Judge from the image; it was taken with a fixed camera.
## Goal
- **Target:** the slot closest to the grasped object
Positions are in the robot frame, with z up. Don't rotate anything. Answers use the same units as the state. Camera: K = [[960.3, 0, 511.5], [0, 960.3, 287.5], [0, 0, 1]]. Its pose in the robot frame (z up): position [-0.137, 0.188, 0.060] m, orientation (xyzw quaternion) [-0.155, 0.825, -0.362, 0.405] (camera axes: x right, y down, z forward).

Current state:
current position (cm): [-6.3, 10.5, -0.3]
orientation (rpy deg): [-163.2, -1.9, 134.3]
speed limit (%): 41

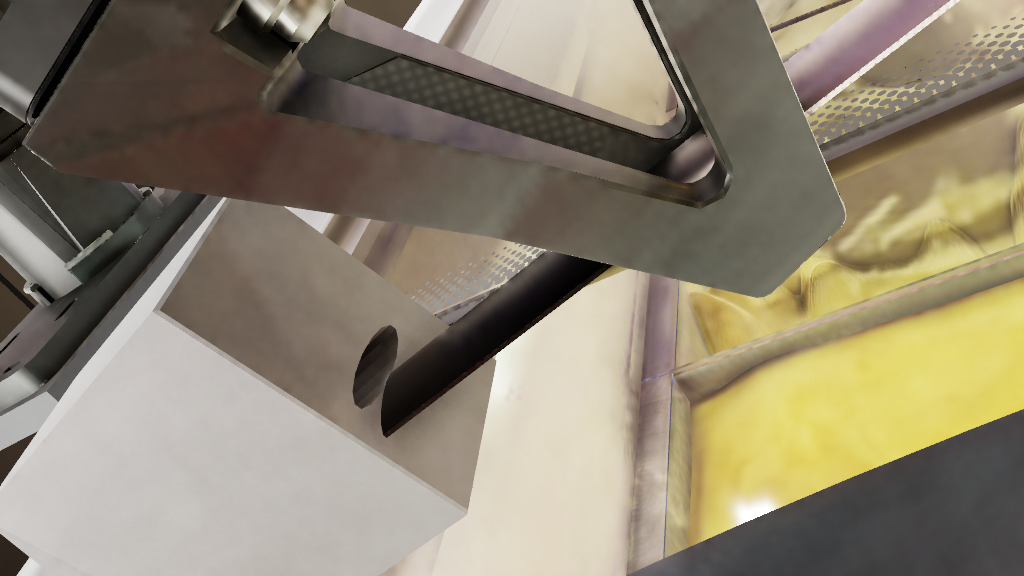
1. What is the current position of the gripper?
[-6.3, 10.5, -0.3]

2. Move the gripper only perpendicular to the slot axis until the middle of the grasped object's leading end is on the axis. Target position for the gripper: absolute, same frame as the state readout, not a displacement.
[-5.8, 9.7, -0.1]
